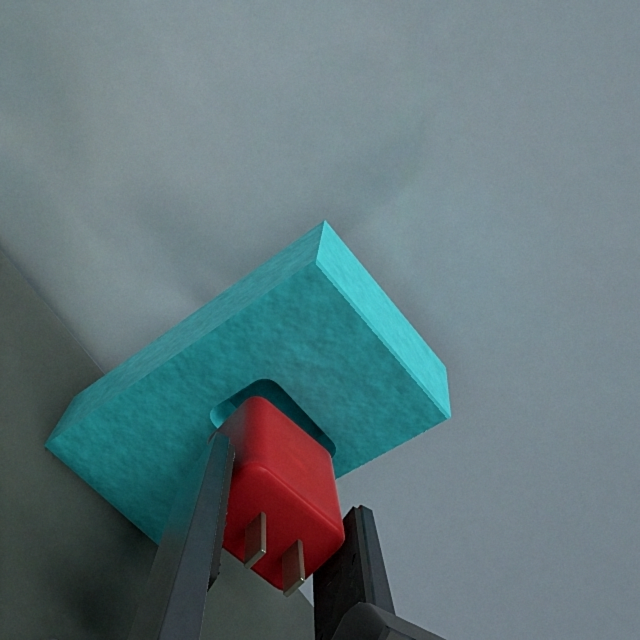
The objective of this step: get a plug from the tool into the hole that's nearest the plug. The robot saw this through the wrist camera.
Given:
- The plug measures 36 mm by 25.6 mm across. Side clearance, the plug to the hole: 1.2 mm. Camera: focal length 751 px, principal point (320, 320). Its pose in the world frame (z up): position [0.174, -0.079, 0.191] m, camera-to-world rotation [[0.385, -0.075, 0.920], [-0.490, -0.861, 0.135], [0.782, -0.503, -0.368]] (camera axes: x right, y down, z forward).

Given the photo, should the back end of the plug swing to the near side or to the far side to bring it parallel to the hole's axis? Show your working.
If it were straight, the plug would be seen about 41° from end-on
It's seen about 27° from end-on
Its back end leans 41 - 27 = 14° to the near side, so its leading end points to the far side
=> far side

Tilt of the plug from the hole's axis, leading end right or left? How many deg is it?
left, 6°

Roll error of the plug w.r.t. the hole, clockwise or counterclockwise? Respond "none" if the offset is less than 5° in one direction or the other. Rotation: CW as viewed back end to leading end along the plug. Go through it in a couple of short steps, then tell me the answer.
Across its leading end, its midline runs from (228, 416) to (310, 482)
Matched to the hole, that would run from (233, 411) to (304, 487)
So it's rolled about 8° counterclockwise
=> counterclockwise

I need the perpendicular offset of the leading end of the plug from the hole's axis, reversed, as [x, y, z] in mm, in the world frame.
[-0.6, 1.1, 1.3]

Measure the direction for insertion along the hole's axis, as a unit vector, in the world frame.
[0.86, 0.50, 0.00]

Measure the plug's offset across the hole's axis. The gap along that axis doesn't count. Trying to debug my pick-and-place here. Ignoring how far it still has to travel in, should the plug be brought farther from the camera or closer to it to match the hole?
Closer

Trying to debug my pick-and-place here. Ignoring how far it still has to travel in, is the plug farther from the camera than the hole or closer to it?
Farther

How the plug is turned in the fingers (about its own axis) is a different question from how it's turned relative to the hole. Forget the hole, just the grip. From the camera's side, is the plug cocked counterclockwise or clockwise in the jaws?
clockwise
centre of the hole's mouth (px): (273, 433)
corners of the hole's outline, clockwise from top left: (203, 414), (267, 373), (342, 452), (278, 488)
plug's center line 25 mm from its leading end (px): (270, 490)
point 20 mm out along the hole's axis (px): (264, 474)
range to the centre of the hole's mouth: 24.9 cm
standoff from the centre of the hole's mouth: 6.4 mm
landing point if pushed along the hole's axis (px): (272, 437)
